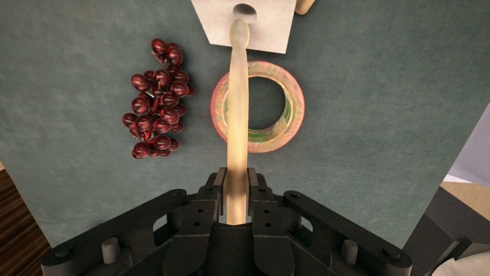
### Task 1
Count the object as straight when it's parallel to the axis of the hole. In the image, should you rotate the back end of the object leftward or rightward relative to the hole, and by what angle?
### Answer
Leftward, 12°
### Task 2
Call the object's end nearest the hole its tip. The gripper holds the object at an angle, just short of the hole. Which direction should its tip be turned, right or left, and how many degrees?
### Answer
Right, 12 degrees
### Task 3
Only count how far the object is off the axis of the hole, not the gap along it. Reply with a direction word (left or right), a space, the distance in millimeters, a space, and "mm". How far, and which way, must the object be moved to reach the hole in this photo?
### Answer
right 3.0 mm
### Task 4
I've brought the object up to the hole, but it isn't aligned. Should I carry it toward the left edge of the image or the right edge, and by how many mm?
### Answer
The right edge, 3.0 mm
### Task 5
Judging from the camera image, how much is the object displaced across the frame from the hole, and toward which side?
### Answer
3.0 mm toward the left
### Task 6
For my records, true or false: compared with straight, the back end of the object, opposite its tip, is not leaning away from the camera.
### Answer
False
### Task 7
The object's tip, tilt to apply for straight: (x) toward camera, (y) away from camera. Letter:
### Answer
y
